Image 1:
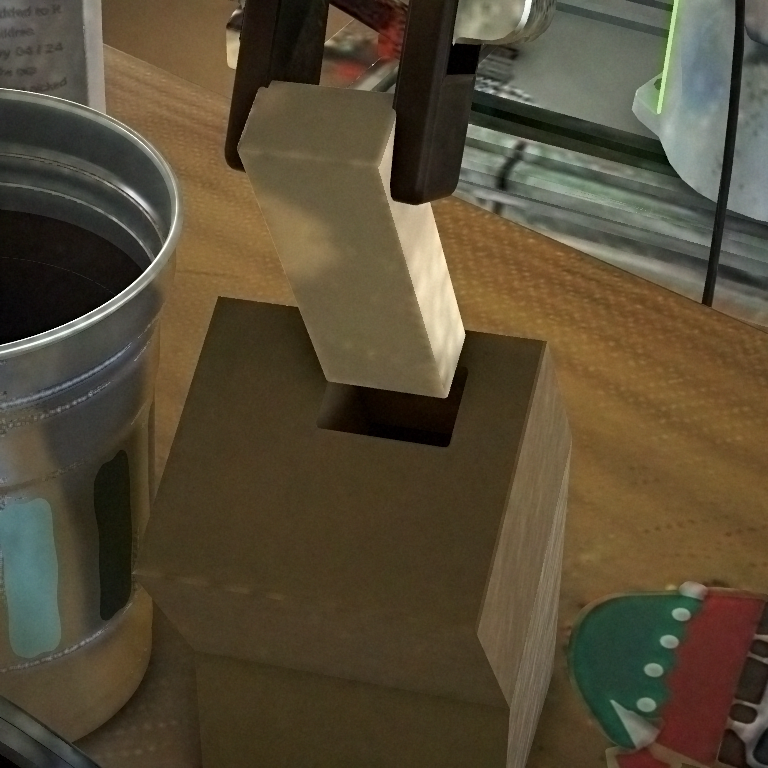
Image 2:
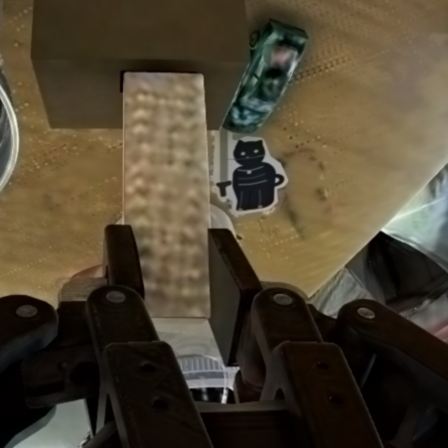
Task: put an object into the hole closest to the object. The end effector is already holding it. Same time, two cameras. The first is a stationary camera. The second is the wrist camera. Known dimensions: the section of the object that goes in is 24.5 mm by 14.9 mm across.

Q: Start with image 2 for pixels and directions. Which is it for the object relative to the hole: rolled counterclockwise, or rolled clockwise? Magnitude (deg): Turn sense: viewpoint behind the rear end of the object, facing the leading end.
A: 0 degrees
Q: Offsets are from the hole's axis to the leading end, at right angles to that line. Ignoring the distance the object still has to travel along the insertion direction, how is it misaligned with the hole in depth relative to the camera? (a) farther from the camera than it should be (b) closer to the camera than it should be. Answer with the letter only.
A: b
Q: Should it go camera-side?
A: No.
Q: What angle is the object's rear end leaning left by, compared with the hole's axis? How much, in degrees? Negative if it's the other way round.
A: 0
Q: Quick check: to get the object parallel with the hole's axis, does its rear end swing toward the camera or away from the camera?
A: away
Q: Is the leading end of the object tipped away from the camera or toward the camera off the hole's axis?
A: away
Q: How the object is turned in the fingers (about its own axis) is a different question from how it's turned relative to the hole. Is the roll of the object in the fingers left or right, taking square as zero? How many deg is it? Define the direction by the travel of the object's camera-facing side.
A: left, 5 degrees
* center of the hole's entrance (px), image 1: [392, 397]
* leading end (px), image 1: [396, 358]
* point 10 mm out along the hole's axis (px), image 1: [382, 374]
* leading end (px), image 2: [162, 83]
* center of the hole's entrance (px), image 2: [160, 82]
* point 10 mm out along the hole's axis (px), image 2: [161, 110]
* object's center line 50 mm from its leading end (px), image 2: [165, 235]
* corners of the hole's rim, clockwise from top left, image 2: [120, 70], [204, 71], [197, 94], [119, 92]
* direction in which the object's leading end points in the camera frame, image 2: [0.03, -0.97, 0.23]
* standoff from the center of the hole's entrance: 3.5 mm
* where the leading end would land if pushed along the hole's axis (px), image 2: [161, 73]
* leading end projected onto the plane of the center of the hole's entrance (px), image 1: [399, 366]
